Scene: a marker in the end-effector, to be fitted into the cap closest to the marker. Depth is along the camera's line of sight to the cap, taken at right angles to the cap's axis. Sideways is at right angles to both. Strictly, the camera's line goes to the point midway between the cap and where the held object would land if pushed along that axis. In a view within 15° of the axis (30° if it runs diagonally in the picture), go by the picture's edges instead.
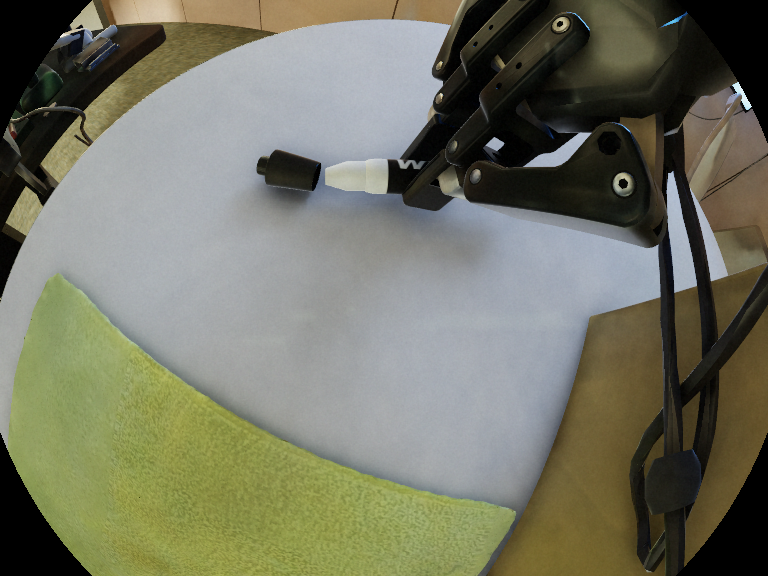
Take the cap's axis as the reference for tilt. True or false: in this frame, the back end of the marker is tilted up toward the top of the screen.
True

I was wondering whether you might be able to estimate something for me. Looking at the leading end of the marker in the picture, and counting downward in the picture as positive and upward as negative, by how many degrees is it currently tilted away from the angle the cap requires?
+15°

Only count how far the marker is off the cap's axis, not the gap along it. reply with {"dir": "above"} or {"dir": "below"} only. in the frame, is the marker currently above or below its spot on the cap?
{"dir": "above"}

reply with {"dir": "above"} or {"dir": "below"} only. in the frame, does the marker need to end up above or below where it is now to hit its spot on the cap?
{"dir": "below"}
